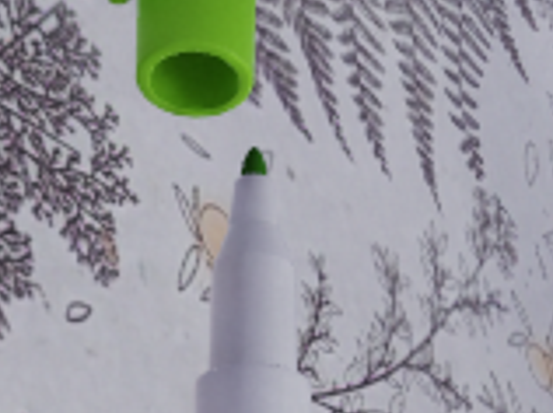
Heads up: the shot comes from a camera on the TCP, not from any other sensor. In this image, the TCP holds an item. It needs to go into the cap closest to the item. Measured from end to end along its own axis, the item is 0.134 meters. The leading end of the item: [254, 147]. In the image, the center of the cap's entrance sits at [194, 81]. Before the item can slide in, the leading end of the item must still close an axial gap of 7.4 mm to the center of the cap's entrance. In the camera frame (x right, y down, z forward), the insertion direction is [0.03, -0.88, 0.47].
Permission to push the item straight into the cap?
Not yet. Swing the item's back end 7 deg toward the viewer, pivoting on its leading end. Move the item 5.8 mm to the left. Then push it straight in.
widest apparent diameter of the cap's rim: 89 px
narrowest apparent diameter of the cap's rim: 56 px
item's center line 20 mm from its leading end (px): [252, 347]
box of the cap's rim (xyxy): [149, 52, 238, 108]
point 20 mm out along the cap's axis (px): [187, 260]
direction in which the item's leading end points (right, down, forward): [0.02, -0.93, 0.35]
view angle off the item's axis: 61 deg
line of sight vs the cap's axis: 52 deg
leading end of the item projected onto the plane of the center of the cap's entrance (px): [255, 83]
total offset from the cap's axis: 5.8 mm
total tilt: 7 deg
